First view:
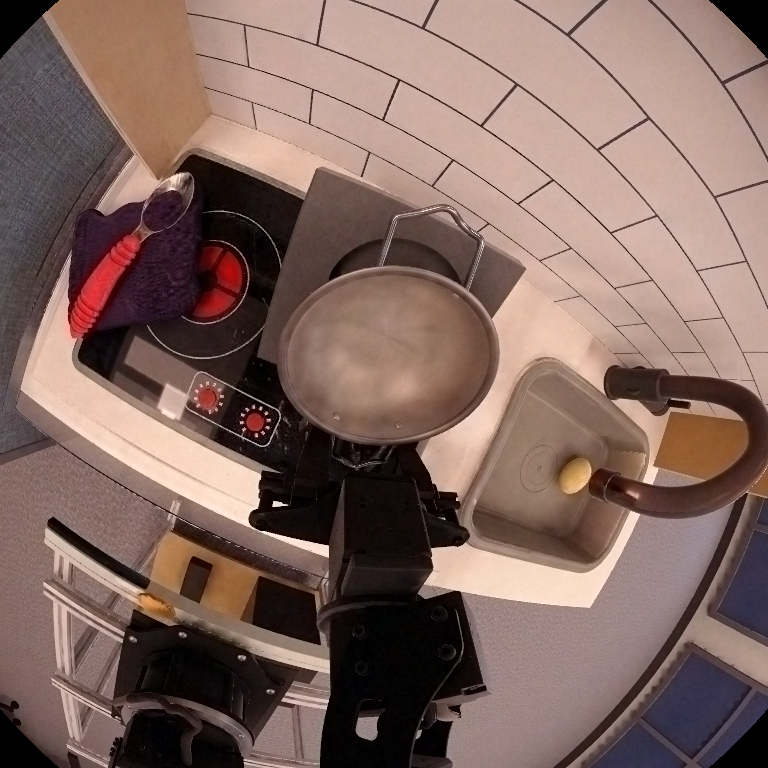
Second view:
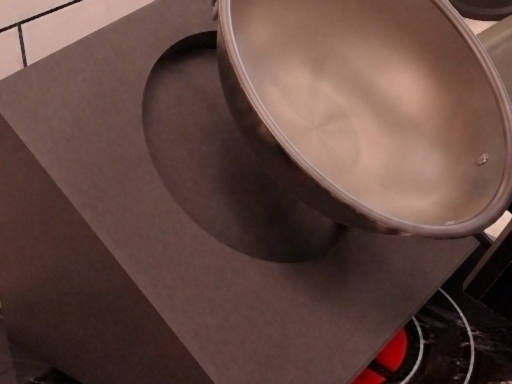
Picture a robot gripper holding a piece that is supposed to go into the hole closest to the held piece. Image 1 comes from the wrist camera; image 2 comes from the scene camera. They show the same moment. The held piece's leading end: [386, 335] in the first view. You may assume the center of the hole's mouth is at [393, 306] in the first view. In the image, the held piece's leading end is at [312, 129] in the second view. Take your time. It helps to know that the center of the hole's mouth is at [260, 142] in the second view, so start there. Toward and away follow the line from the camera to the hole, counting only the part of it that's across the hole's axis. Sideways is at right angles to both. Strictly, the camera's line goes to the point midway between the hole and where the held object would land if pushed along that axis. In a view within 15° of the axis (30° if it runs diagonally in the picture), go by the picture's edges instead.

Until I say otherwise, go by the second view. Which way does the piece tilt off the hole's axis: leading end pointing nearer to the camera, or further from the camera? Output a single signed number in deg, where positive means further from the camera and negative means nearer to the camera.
-5
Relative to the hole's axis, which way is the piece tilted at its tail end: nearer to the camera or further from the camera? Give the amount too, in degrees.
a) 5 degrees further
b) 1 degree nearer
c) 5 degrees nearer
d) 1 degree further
a
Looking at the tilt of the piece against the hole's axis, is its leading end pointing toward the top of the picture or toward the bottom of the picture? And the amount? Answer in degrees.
down, 1 degree
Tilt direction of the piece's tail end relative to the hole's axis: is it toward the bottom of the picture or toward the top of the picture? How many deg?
up, 1 degree
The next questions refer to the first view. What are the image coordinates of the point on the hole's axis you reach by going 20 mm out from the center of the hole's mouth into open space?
[392, 324]
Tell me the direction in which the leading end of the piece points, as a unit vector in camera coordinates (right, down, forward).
[-0.04, -0.65, 0.76]
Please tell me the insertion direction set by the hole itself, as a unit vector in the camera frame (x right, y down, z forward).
[0.05, -0.64, 0.77]
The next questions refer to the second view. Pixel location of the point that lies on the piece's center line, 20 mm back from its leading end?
[355, 91]
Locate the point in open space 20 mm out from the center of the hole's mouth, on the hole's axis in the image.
[296, 109]
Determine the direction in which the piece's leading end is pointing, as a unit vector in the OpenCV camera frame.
[-0.54, 0.48, 0.69]
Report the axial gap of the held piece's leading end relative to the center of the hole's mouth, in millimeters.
20.0 mm
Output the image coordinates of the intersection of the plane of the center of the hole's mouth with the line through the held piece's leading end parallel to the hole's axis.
[275, 161]
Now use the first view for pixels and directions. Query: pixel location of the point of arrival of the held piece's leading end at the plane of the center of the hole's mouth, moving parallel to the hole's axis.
[387, 316]
